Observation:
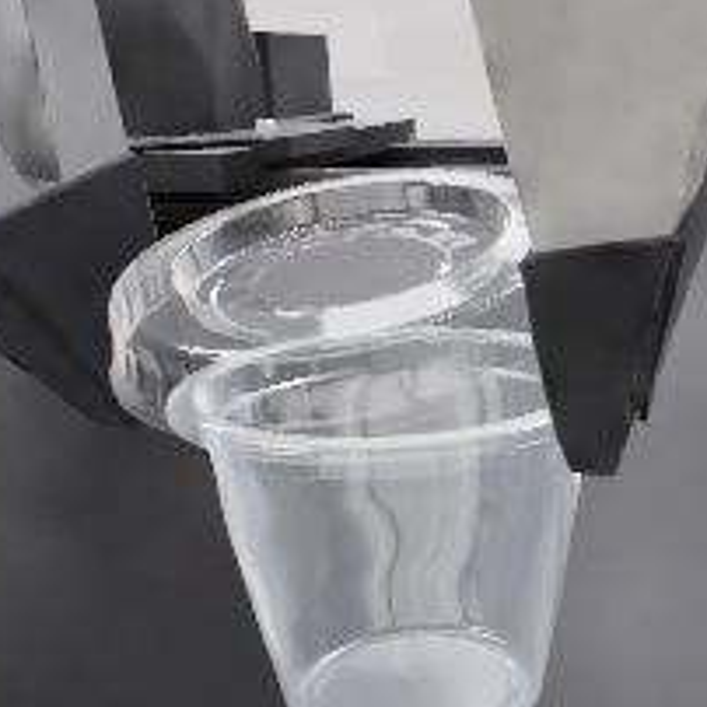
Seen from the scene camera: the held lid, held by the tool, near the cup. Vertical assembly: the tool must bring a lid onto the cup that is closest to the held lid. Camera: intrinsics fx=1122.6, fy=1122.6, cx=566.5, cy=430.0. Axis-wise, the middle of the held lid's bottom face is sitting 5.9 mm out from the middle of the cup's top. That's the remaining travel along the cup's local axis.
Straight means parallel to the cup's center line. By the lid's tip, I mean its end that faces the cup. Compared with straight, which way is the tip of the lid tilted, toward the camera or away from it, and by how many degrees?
Away from the camera, 12.1°
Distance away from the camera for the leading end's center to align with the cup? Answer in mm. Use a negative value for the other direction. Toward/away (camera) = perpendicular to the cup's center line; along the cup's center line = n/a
-1.4
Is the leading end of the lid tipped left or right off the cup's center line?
right
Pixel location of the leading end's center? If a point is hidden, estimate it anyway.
(359, 315)
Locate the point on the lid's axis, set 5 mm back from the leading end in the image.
(349, 268)
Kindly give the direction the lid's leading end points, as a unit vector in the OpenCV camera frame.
[0.11, 0.85, 0.52]
